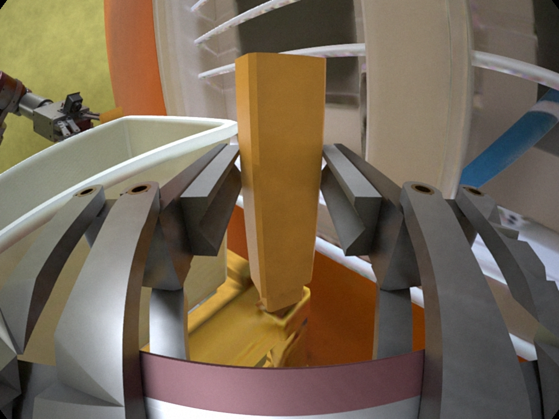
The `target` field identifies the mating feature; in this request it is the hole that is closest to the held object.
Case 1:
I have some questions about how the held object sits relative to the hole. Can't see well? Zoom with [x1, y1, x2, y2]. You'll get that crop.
[150, 120, 370, 340]
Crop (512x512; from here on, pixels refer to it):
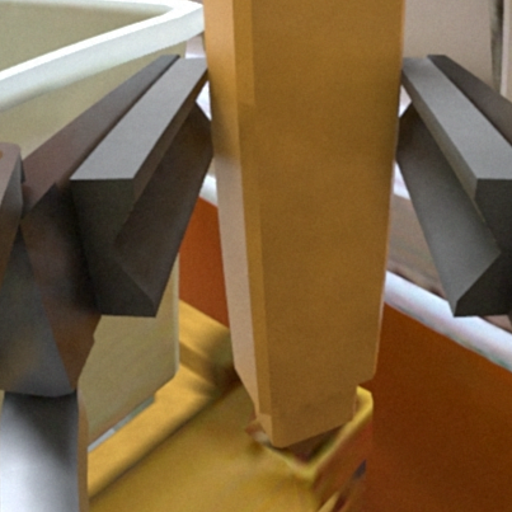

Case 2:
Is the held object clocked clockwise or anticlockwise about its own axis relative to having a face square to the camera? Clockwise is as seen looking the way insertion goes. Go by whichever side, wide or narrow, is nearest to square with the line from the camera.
anticlockwise

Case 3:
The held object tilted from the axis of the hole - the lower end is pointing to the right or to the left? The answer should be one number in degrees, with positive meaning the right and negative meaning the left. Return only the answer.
-5

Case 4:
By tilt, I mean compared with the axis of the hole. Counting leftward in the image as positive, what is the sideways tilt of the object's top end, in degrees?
-5°

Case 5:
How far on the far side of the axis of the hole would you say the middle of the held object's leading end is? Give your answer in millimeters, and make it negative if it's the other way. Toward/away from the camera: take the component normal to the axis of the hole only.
-5.0

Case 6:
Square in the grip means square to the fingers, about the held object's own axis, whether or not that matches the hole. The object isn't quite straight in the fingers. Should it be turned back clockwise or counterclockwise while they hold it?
It should be turned back clockwise, 26 degrees.

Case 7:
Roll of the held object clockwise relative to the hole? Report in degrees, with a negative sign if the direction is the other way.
25

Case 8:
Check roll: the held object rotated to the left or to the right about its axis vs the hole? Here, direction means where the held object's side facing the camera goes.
left
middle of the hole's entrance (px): [308, 414]
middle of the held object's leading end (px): [305, 415]
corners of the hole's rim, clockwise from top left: [258, 429], [314, 376], [357, 399], [301, 457]
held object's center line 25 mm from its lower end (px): [305, 355]
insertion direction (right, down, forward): [0.09, 0.86, 0.51]
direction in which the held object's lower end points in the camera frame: [0.01, 0.87, 0.49]

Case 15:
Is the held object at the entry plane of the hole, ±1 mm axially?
no
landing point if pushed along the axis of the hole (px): [307, 427]
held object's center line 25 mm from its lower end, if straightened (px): [297, 357]
